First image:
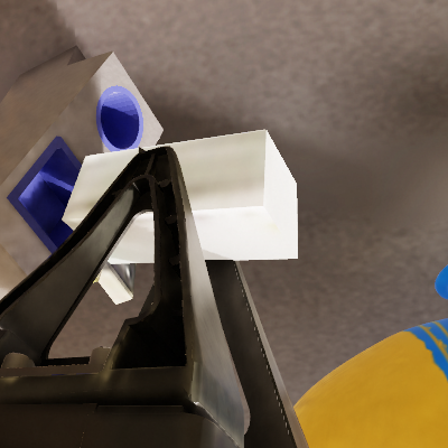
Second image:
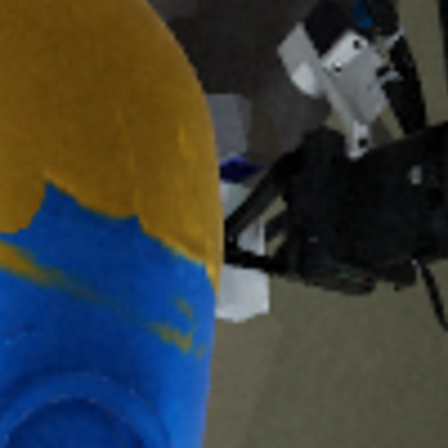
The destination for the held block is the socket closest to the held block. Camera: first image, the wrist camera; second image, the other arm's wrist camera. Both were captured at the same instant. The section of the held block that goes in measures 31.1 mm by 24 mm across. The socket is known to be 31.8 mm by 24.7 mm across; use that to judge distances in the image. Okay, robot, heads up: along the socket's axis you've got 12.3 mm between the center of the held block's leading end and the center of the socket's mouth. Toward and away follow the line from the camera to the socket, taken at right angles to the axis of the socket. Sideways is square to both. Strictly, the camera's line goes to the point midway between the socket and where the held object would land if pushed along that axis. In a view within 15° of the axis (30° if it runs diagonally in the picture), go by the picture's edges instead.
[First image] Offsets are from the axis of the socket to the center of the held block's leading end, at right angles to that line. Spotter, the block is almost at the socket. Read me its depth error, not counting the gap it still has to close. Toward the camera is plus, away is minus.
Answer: -4.7 mm

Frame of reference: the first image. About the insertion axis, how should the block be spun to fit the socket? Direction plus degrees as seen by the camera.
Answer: CW 13°

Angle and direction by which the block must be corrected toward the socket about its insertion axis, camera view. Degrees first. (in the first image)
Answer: 13° clockwise

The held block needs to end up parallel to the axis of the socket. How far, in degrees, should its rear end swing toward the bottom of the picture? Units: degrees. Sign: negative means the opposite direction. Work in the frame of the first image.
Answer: 0

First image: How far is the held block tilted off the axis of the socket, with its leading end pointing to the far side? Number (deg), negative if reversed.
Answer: -9

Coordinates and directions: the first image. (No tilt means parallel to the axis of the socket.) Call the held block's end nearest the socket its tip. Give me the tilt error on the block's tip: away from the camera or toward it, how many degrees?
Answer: Toward the camera, 9°

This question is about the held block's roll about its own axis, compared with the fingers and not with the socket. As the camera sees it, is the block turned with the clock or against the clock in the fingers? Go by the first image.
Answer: against

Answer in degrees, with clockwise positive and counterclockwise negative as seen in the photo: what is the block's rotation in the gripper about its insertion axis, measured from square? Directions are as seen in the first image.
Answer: -6°

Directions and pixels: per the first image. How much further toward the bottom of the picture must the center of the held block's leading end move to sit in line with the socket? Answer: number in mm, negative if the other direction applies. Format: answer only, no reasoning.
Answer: -2.6

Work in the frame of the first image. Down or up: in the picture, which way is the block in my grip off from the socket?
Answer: down
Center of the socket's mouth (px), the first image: [64, 202]
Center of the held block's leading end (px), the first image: [98, 208]
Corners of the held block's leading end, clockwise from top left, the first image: [86, 153], [128, 199], [110, 263], [61, 219]
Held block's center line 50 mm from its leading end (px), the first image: [232, 200]
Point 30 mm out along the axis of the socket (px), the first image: [126, 198]
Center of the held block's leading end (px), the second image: [227, 194]
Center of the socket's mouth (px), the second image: [228, 173]
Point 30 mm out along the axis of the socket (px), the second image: [239, 224]
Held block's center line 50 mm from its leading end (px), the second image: [231, 282]
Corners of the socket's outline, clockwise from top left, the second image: [198, 178], [233, 159], [258, 169], [223, 186]
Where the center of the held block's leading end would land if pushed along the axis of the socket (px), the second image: [222, 173]
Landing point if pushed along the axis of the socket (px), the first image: [74, 209]
